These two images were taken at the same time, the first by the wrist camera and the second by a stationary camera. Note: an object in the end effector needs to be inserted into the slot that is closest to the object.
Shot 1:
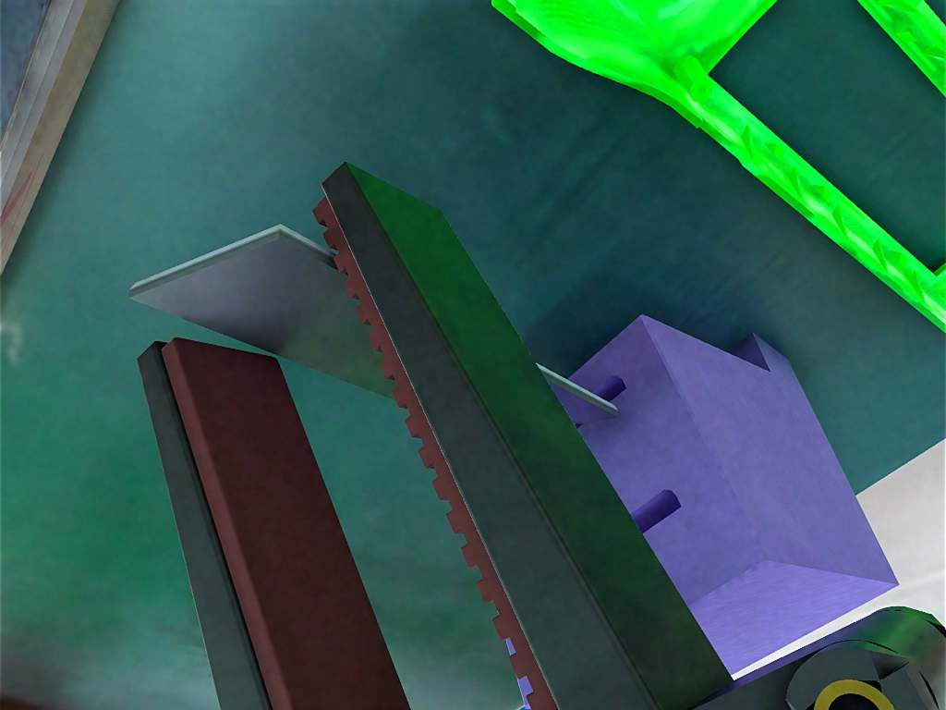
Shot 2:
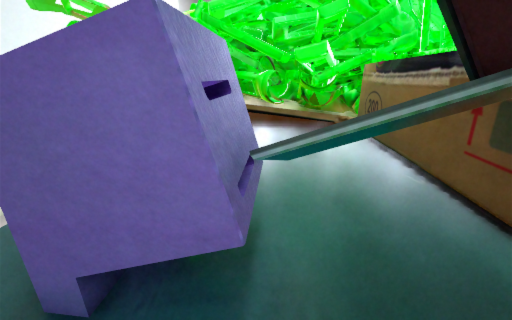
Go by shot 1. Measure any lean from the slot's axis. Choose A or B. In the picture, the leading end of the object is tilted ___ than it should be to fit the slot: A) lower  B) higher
A

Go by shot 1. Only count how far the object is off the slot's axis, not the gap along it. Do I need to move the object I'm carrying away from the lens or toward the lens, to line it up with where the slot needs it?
I need to move it away from the lens.

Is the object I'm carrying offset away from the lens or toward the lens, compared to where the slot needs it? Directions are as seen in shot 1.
It's offset toward the lens.

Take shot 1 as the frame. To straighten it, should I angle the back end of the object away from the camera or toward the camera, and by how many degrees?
Away from the camera, 11.7 degrees

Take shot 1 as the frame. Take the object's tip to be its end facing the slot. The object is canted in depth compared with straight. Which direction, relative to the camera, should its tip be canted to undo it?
Toward the camera

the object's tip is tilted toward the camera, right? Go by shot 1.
no

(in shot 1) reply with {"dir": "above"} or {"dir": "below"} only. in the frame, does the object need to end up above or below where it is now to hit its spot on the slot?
{"dir": "above"}

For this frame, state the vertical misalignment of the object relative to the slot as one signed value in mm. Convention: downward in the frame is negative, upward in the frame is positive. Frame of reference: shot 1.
-1 mm

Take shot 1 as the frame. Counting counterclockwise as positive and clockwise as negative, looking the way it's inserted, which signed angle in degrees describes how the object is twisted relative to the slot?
-23.4°

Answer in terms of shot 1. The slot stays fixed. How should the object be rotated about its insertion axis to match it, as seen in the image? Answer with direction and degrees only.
counterclockwise 23.4 degrees

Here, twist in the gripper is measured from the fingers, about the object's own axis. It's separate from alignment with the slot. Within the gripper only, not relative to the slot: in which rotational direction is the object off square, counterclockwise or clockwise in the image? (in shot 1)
Clockwise

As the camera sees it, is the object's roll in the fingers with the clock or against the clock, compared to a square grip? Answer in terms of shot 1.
with the clock

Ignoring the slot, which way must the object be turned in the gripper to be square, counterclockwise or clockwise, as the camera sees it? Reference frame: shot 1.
It must be turned counterclockwise in the gripper.
